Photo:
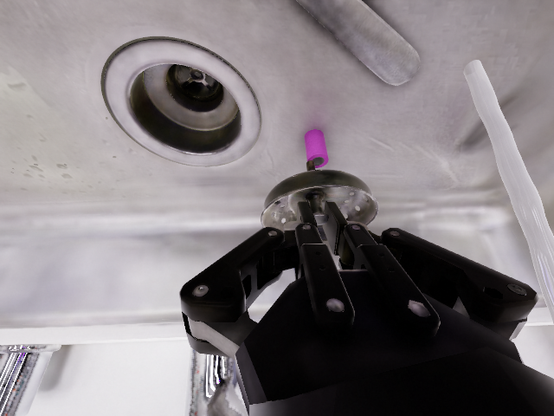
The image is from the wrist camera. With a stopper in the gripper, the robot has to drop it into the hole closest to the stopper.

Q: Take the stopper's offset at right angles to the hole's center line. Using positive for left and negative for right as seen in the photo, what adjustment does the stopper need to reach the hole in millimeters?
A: -6.2 mm
